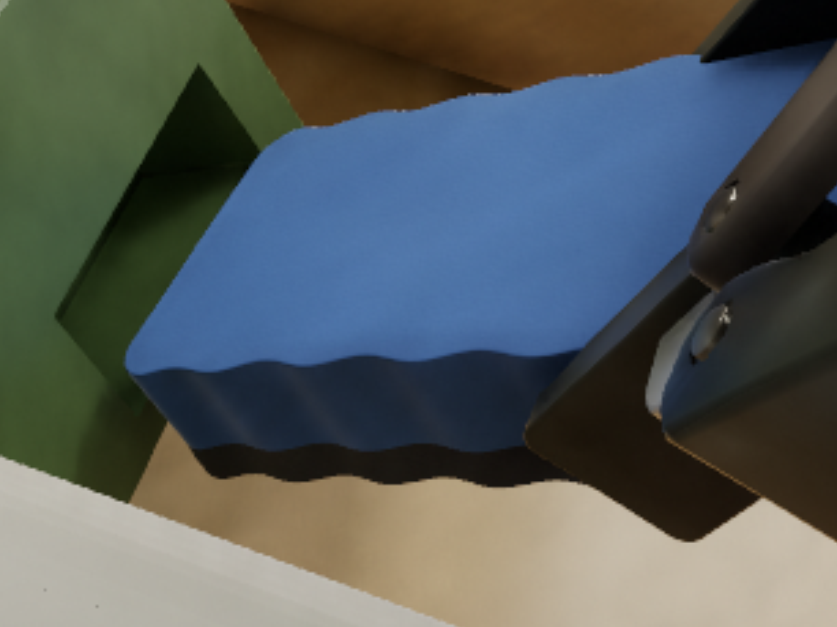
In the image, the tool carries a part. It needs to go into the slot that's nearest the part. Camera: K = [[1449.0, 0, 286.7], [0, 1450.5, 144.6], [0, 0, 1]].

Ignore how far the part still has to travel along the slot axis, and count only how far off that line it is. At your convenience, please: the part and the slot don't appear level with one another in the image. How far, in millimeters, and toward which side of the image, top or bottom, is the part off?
Toward the bottom, 11 mm

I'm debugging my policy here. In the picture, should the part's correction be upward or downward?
Upward

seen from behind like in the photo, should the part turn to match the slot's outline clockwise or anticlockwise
anticlockwise

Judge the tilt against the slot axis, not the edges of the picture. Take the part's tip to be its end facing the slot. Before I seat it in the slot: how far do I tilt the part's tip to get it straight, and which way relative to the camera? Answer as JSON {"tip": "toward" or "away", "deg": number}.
{"tip": "toward", "deg": 8}

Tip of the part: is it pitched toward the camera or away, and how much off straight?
Away, 8°

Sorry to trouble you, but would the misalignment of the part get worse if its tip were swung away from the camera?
Yes
